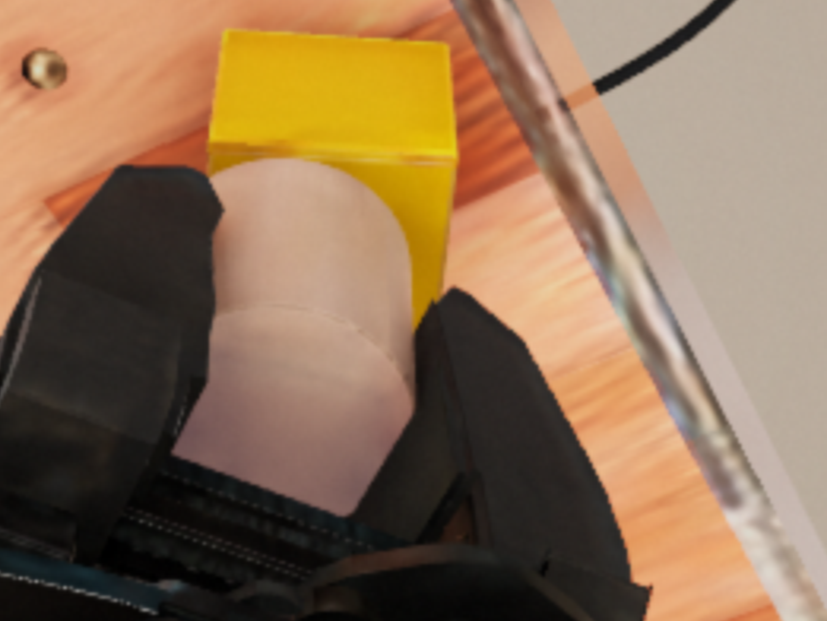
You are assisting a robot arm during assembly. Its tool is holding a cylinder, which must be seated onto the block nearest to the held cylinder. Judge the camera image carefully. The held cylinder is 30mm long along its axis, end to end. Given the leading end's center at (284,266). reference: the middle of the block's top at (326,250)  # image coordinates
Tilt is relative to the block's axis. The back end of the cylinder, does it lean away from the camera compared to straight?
No
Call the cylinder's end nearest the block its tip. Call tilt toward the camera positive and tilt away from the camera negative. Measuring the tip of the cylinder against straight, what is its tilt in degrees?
-2°
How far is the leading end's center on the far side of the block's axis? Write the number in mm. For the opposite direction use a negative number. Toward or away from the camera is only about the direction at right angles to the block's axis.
-3
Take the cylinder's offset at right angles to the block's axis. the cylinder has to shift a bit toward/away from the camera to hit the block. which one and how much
away, 3 mm
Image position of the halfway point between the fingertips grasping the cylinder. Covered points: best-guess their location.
(285,318)
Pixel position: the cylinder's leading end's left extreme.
(158,259)
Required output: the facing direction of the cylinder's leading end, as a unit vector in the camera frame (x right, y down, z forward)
[-0.01, -0.57, 0.82]
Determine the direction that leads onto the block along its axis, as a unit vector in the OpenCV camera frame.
[0.00, -0.59, 0.81]
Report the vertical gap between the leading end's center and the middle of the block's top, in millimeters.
8 mm
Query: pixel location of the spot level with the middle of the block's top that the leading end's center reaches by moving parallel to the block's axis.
(287,230)
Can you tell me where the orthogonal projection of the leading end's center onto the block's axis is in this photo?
(325,286)
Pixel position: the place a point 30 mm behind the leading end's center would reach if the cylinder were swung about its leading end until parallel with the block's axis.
(272,430)
